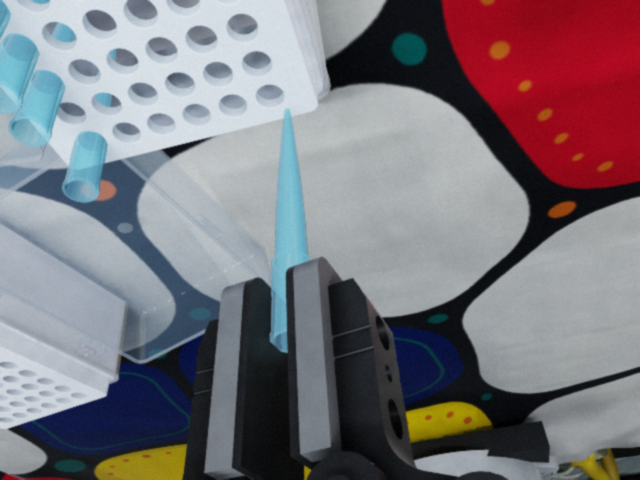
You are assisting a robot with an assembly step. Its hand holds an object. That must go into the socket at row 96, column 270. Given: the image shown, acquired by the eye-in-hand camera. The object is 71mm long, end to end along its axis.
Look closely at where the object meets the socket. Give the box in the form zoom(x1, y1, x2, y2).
zoom(210, 60, 360, 210)
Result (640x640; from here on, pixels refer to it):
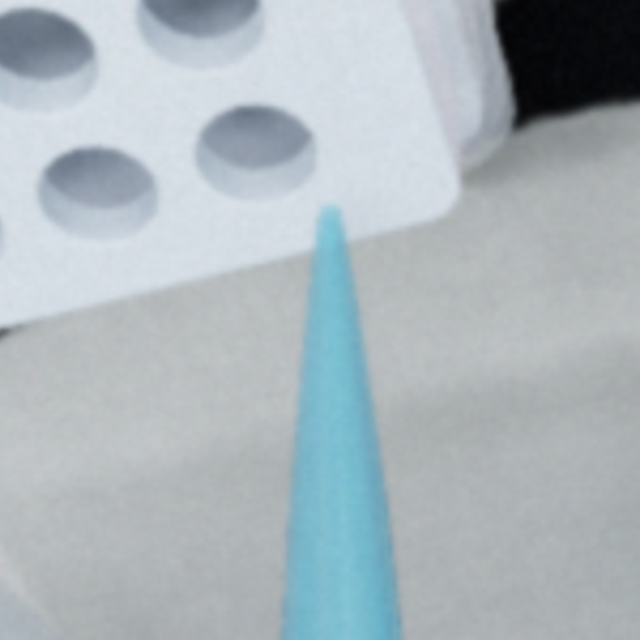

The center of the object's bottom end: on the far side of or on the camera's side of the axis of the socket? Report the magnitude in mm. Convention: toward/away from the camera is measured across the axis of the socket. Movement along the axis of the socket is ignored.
far side, 2.0 mm

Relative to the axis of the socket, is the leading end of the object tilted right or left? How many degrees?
right, 1 degree

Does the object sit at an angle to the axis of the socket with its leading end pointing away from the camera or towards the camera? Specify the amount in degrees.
away, 2 degrees

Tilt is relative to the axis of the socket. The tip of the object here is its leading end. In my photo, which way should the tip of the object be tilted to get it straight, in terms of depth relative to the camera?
Toward the camera
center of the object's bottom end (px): (329, 214)
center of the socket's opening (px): (256, 157)
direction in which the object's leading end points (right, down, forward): [-0.05, -0.77, 0.64]
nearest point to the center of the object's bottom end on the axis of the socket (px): (257, 190)
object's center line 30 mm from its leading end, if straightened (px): (347, 561)
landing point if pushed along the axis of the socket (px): (328, 181)
